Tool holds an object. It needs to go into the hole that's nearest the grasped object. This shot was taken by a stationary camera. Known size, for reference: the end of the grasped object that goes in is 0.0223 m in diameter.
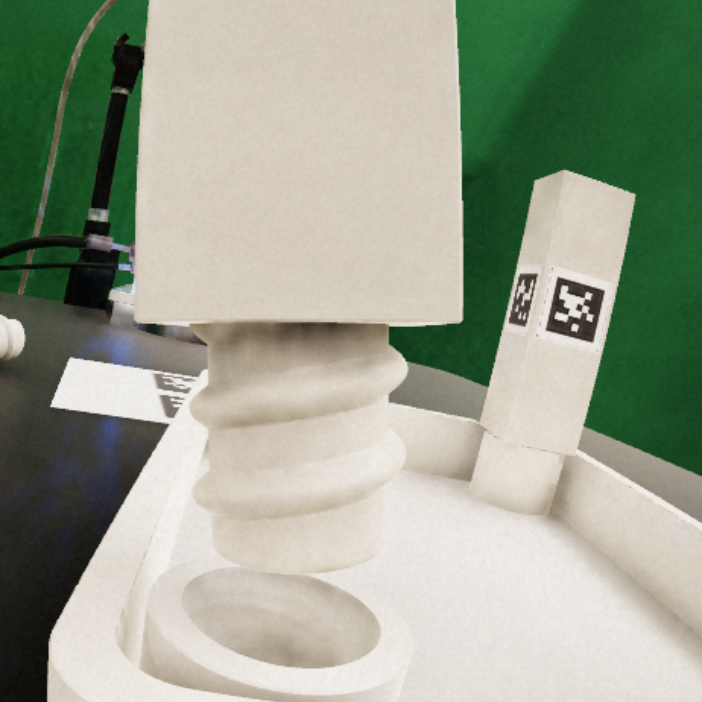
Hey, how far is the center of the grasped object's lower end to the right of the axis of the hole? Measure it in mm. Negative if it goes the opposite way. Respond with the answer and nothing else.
0
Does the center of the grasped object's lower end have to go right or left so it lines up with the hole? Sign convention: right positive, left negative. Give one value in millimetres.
0
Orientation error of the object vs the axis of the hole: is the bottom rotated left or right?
Right
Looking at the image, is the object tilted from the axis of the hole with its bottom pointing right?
Yes
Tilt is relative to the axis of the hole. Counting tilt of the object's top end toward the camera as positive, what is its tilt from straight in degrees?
-4°
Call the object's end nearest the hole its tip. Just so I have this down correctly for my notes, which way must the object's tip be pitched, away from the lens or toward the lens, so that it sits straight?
Away
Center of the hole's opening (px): (283, 611)
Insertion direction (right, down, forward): [-0.21, 0.96, 0.18]
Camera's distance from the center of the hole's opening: 8.2 cm
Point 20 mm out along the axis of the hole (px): (317, 457)
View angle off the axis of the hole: 62°
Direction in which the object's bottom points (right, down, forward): [-0.01, 0.99, 0.11]
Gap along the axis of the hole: 9 mm
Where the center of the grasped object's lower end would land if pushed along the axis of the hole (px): (284, 613)
